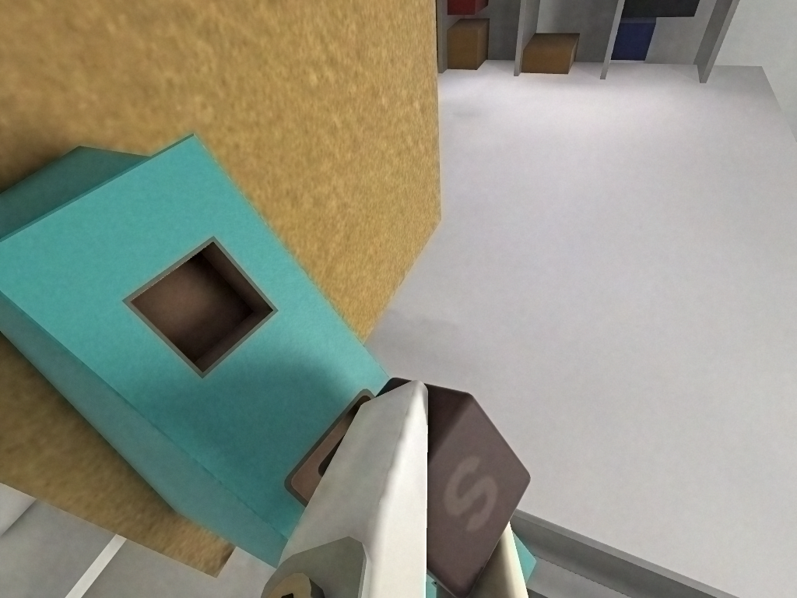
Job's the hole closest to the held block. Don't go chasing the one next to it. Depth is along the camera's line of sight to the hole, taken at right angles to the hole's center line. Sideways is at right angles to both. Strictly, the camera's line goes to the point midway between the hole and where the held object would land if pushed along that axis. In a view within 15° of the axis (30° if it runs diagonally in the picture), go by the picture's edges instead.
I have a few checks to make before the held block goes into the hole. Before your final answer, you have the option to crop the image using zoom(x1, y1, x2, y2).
zoom(160, 208, 550, 598)
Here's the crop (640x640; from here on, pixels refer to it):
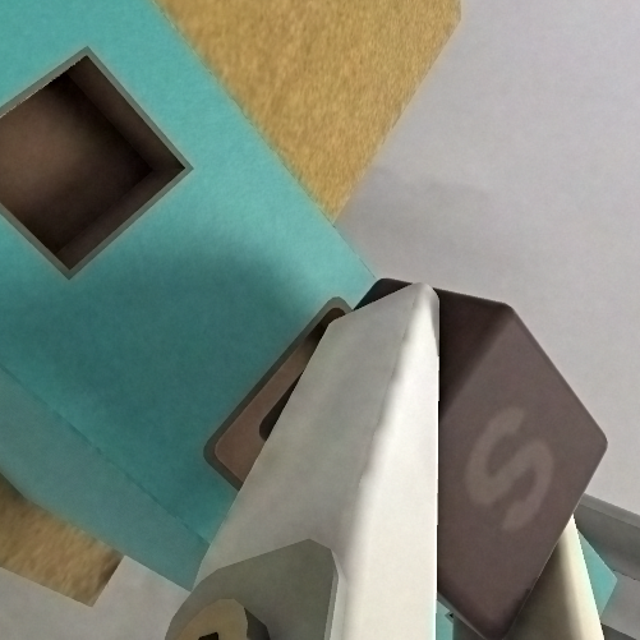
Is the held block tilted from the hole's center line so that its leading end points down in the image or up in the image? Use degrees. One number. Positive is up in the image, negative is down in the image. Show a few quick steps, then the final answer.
Leading end at (373,405)
30 mm back along its center line: (499,469)
If it were straight, that would be at (500,467)
The difference has a component of 2.3 px down in the image
At about 8.11 px/mm, that's 2.3 / 8.11 = 0.3 mm
Its rear end leans asin(0.3 / 30) = 1° that way, so its leading end points up in the image
=> 1
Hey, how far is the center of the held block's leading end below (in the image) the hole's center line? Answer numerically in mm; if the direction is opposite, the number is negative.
-6.8
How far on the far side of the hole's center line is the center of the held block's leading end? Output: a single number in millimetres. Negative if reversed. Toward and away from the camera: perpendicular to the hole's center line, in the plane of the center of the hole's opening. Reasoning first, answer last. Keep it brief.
Leading end at (373,405), hole at (330,428)
Gap along the axis ≈ 18.1 mm
Pushed straight in, it lands at (320,379)
Its miss has a component of 30.3 px closer to the camera
Scale that way ≈ 4.35 px/mm
Offset = 30.3 / 4.35 = 7.0 mm
=> -7.0
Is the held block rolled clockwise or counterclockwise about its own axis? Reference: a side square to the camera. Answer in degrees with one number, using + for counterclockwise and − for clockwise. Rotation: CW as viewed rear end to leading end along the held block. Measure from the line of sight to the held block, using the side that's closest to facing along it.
-16
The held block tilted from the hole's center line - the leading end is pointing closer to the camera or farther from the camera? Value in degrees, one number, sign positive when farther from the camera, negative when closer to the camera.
0
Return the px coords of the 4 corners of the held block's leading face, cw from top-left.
(378,272), (472,388), (368,542), (249,427)
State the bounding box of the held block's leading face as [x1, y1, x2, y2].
[249, 272, 472, 542]
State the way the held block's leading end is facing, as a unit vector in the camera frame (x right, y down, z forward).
[-0.57, 0.04, 0.82]
